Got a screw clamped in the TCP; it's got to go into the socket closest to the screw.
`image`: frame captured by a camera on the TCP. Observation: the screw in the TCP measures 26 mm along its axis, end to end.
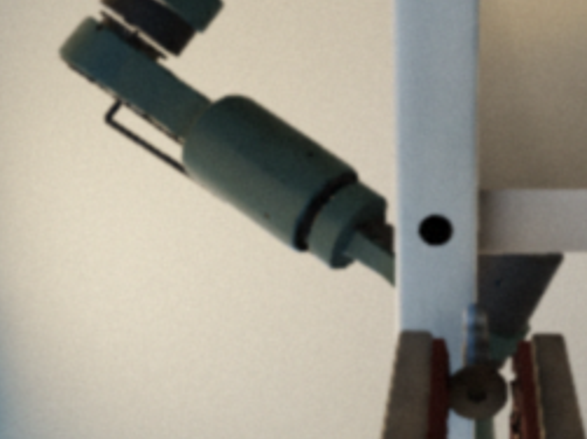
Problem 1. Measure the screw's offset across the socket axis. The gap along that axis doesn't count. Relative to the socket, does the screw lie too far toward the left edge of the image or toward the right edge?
It lies too far toward the right edge.
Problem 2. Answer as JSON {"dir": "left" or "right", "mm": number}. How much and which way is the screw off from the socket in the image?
{"dir": "right", "mm": 7}
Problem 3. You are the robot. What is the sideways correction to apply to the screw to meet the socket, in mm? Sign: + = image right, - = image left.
-7 mm
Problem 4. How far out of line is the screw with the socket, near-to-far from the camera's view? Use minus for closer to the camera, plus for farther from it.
+16 mm
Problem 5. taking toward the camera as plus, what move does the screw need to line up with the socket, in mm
+16 mm
